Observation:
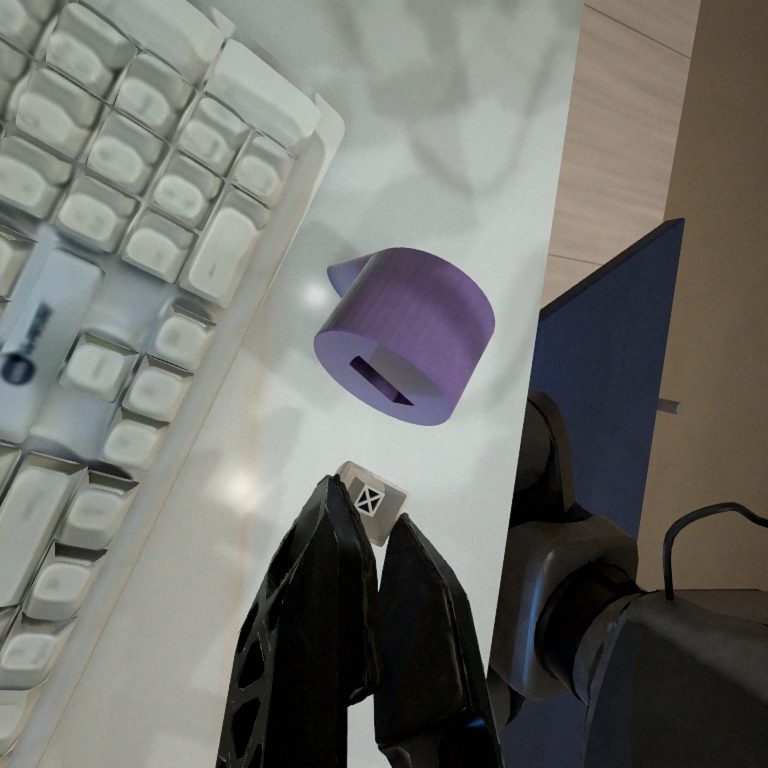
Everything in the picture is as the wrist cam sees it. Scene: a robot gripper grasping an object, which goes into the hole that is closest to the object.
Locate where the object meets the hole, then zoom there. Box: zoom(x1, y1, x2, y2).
zoom(240, 300, 510, 570)
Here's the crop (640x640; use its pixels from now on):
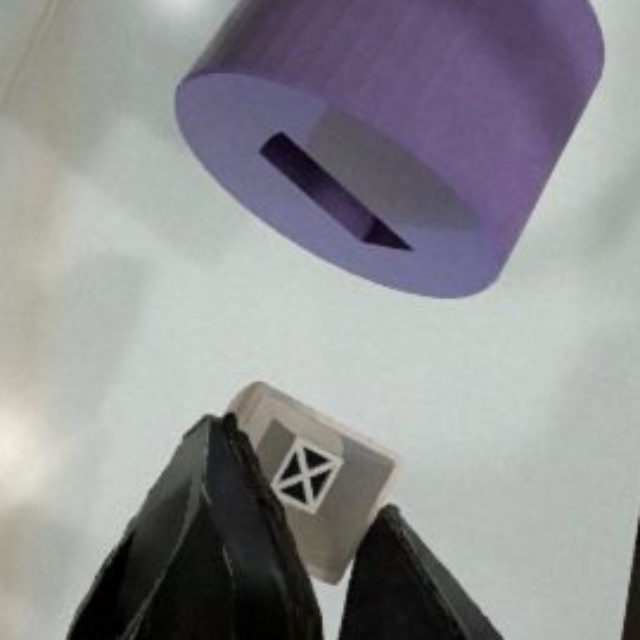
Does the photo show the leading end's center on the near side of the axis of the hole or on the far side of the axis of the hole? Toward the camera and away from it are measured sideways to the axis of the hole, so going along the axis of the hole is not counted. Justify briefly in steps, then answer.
Leading end at (321, 411), hole at (330, 195)
Gap along the axis ≈ 23.3 mm
Pushed straight in, it lands at (406, 258)
Its miss has a component of 16.1 px to the far side
Scale that way ≈ 2.85 px/mm
Offset = 16.1 / 2.85 = 5.6 mm
Answer: far side
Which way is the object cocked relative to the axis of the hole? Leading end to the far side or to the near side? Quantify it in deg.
14 deg to the near side
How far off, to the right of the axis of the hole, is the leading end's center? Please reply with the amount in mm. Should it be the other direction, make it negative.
+12.6
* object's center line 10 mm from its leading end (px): (281, 484)
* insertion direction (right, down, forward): [0.48, -0.79, 0.38]
